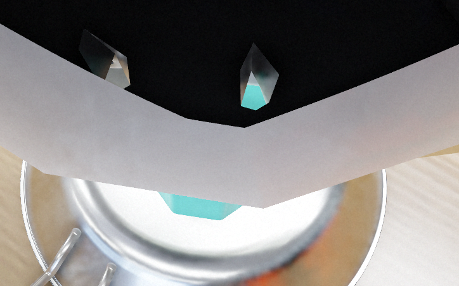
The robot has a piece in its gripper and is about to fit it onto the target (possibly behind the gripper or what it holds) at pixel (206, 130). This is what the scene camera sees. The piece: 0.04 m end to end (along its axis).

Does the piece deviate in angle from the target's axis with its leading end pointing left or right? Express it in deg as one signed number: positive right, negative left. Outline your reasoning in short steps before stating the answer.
Leading end at (207, 163)
10 mm back along its center line: (208, 150)
If it were straight, that would be at (208, 150)
The difference has a component of 0.4 px right
At about 3.2 px/mm, that's 0.4 / 3.2 = 0.1 mm
Its top leans asin(0.1 / 10) = 1° that way, so its leading end points left
So: -1
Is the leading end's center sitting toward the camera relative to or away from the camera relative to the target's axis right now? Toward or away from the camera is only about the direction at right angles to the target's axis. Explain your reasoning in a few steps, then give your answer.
Leading end at (207, 163), target at (206, 130)
Gap along the axis ≈ 3.0 mm
Pushed straight on, it lands at (207, 167)
Its miss has a component of 36.4 px toward the camera
Scale that way ≈ 2.69 px/mm
Offset = 36.4 / 2.69 = 13.5 mm
So: Toward
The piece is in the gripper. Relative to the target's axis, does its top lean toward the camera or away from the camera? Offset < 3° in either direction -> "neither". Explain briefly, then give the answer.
If it were straight, the piece would be seen about 24° from end-on
It's seen about 24° from end-on
Its top leans 24 - 24 = 0°
So: neither
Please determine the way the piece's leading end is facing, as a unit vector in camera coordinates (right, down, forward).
[-0.04, 0.53, 0.85]
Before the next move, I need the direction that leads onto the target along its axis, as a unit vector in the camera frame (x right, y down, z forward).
[-0.03, 0.53, 0.85]
